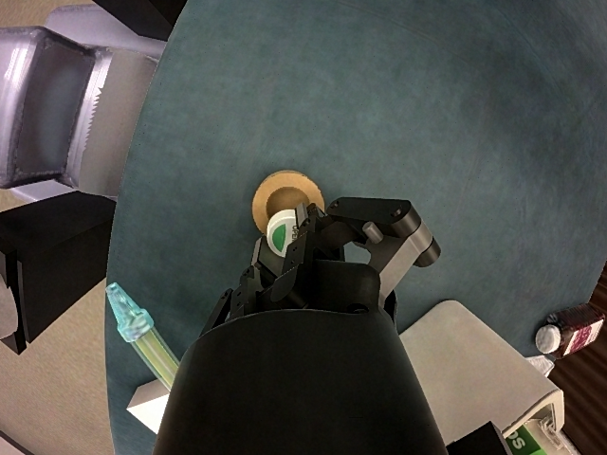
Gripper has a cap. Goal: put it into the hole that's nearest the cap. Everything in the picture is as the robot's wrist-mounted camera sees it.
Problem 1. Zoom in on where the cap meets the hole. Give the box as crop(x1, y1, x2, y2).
crop(210, 140, 370, 300)
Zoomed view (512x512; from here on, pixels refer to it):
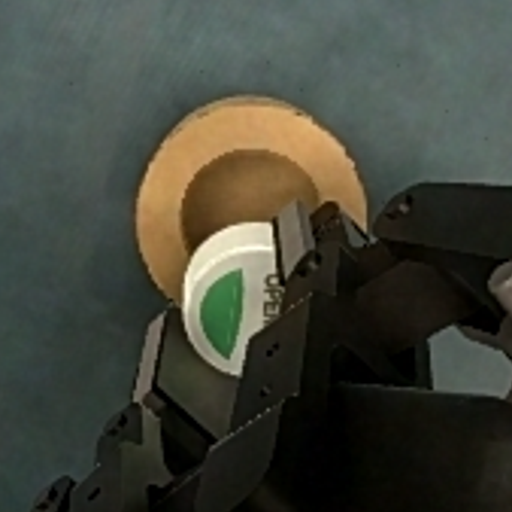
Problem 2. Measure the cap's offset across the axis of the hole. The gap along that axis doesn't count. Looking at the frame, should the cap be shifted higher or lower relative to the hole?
Higher
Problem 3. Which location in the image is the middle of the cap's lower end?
(254, 288)
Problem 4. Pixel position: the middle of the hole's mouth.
(251, 220)
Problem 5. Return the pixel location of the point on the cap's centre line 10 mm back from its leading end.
(255, 307)
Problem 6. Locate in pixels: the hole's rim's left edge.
(179, 222)
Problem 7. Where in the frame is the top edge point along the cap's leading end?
(253, 222)
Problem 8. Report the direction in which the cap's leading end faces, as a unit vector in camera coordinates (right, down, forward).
[-0.07, -0.39, 0.92]
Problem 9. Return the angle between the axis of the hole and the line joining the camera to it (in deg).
11.0 degrees
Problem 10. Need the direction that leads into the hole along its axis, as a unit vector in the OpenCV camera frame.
[-0.08, -0.25, 0.96]
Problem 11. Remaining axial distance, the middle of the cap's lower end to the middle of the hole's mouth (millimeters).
Can't tell exactly when looking along the axis: roughly 0 to 9 mm. A look from the side would help.
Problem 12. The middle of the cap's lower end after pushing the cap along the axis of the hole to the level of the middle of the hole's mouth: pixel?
(253, 283)
